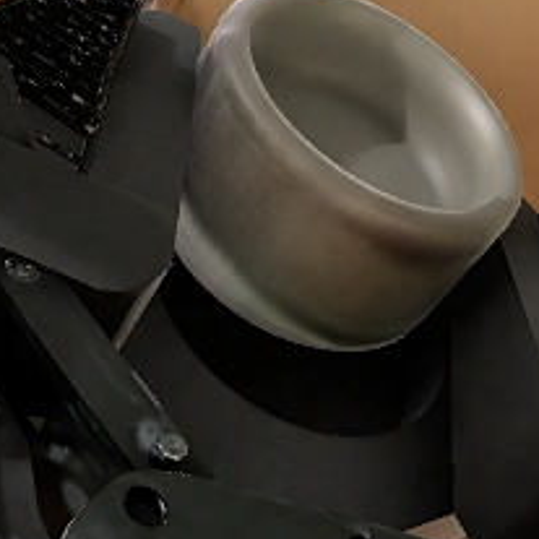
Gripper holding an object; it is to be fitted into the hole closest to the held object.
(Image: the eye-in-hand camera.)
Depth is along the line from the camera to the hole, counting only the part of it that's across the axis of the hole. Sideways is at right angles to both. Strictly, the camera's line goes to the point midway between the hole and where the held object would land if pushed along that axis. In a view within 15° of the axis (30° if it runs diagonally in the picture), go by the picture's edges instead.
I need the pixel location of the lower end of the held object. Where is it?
x=289, y=227

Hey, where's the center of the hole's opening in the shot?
x=306, y=289

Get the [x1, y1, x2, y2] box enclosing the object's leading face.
[148, 117, 418, 355]

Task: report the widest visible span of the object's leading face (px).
304

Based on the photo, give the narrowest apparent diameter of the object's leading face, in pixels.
191

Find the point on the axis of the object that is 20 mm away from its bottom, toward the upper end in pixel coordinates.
x=340, y=157

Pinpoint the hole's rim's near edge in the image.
x=232, y=391

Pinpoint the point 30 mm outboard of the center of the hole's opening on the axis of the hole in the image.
x=390, y=184

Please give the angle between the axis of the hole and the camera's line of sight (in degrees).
49

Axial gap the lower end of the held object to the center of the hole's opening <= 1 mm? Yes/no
yes

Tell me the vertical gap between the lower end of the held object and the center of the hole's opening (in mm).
1

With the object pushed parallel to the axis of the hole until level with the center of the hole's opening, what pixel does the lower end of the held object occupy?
x=287, y=229

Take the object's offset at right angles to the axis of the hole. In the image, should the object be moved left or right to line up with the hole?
Right

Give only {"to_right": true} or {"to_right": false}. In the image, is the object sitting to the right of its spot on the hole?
{"to_right": false}

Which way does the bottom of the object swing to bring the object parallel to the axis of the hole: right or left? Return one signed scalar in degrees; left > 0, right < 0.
0

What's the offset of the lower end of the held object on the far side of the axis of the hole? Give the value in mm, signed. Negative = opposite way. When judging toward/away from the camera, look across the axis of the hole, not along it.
11

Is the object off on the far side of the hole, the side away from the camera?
Yes
